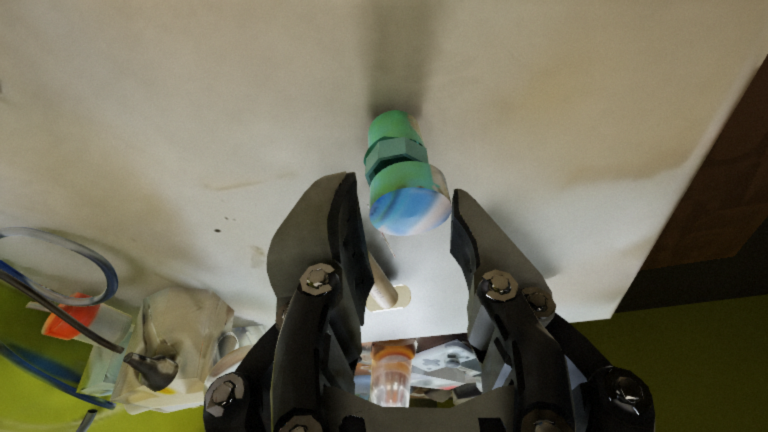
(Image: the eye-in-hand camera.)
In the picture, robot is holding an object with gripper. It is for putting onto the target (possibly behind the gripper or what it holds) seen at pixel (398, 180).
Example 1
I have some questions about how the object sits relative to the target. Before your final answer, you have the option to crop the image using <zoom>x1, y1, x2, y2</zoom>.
<zoom>330, 110, 470, 250</zoom>
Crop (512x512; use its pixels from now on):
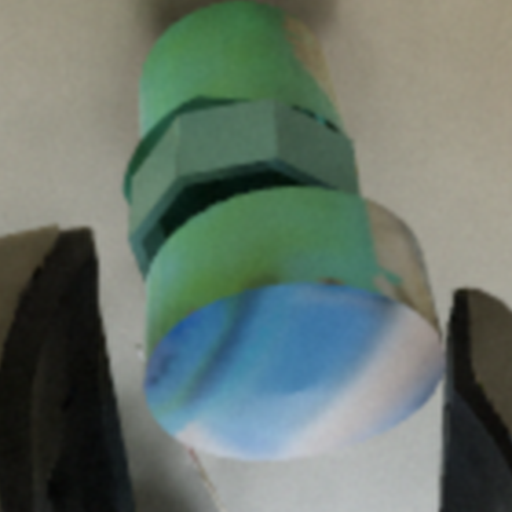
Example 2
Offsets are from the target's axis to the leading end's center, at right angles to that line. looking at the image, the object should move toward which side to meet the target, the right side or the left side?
the left side
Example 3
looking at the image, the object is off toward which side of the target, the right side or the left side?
the right side
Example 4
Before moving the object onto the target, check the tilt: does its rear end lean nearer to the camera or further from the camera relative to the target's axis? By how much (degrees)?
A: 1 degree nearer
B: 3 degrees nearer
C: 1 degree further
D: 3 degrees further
D
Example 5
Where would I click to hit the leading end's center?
[282, 289]
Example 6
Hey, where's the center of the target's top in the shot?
[251, 256]
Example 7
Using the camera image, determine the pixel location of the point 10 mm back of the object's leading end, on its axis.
[285, 360]
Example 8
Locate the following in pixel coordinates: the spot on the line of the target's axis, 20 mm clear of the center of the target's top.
[256, 392]
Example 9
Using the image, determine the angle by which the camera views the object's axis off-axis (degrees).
49 degrees
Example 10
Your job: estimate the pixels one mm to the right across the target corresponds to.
8.8
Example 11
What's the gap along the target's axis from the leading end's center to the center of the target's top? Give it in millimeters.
5.3 mm
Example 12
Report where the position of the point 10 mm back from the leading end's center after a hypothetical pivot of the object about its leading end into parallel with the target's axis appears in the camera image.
[286, 357]
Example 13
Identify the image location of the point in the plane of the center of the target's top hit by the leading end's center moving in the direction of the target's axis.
[280, 256]
